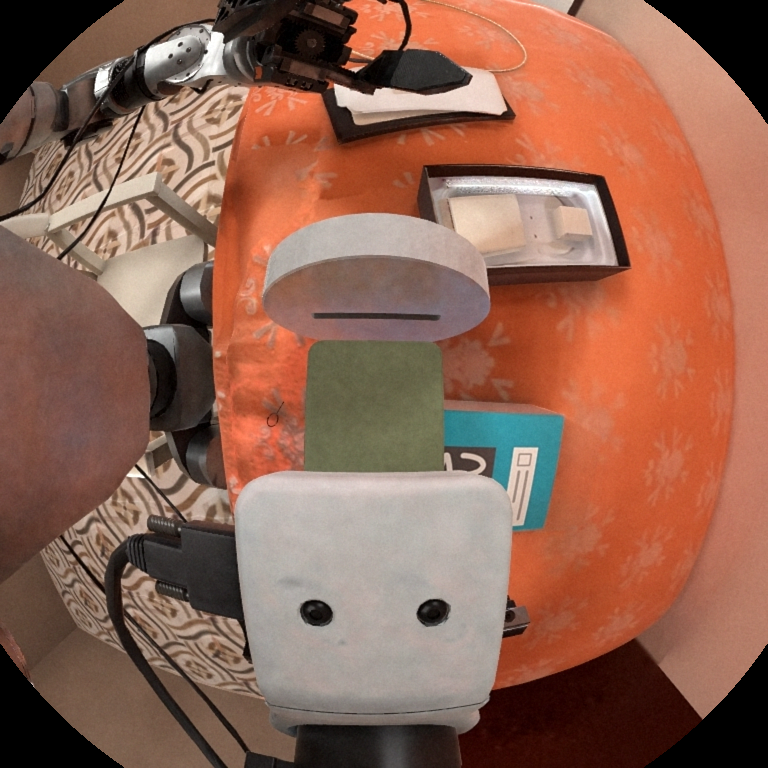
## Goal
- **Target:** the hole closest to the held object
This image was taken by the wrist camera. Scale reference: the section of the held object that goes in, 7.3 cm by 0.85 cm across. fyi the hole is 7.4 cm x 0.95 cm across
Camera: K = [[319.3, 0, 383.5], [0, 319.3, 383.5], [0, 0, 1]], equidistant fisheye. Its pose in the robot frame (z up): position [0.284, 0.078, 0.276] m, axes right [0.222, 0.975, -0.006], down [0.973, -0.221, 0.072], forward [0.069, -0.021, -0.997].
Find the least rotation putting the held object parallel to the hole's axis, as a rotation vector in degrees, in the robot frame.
[0, 1, 0]
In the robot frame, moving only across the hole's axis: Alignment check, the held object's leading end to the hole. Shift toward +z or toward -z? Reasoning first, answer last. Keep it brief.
Move to the right ≈ 0.1 mm, along [0.24, 0.97, -0.03]
Move away from the viewer ≈ 2.8 mm, along [0.22, -0.09, -0.97]
z: 0.1 × -0.03 + 2.8 × -0.97 = -2.7 mm
Answer: -z
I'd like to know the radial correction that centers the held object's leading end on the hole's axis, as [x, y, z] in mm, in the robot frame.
[0.6, -0.2, -2.7]
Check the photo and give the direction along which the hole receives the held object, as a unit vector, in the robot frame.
[-0.95, 0.22, -0.23]
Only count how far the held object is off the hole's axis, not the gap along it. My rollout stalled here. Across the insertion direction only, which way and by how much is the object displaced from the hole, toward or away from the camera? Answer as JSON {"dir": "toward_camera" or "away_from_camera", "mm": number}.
{"dir": "toward_camera", "mm": 2.8}
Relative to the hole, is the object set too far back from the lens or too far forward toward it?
Too far forward toward the lens, 2.8 mm.
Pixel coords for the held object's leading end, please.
(375, 341)
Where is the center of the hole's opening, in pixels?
(375, 316)
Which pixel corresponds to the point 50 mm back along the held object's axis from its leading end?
(374, 434)
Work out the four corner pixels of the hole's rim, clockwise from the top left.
(310, 312), (441, 315), (438, 320), (313, 318)
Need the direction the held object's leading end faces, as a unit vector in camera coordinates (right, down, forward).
[0.01, -0.98, 0.17]
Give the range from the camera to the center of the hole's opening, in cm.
18.3 cm
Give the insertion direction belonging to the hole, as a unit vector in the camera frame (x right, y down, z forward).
[0.01, -0.99, 0.16]
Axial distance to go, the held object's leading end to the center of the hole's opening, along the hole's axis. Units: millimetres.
16.1 mm
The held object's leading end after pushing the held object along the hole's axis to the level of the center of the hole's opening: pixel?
(375, 314)
